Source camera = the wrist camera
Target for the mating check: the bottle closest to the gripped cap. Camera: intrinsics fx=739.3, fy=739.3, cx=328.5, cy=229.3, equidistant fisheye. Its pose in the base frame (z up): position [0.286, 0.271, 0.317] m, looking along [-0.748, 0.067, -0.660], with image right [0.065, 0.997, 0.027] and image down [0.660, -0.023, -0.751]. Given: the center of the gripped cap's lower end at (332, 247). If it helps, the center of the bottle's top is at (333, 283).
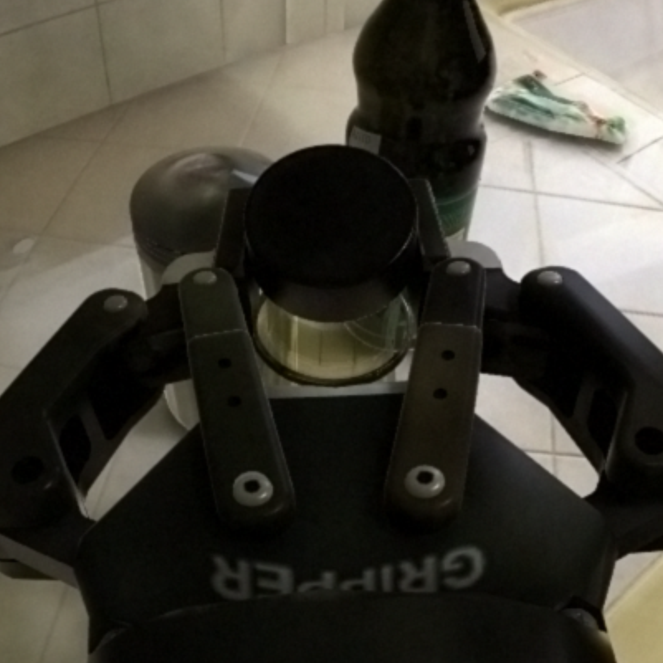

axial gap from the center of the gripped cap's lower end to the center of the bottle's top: 12.0 mm

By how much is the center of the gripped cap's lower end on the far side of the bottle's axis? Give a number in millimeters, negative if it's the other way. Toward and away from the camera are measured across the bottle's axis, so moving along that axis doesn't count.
+0.1

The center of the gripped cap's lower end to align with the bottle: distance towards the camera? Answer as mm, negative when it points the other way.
+0.1

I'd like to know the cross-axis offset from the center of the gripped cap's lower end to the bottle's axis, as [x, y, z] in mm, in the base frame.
[0.1, 0.6, 0.0]
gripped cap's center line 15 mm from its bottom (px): (330, 212)
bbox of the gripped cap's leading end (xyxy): [248, 180, 417, 323]
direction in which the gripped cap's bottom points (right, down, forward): [0.03, 0.55, 0.84]
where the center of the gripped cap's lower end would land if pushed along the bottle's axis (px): (331, 282)

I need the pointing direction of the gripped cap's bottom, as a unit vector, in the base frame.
[-0.26, 0.07, -0.96]

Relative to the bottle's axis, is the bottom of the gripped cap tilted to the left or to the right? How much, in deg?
right, 3 degrees

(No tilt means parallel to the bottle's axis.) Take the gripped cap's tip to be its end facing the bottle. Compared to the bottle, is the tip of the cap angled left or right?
Right.

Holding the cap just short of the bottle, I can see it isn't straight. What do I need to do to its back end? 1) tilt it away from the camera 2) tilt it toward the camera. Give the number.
1

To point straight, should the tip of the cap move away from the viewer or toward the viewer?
toward
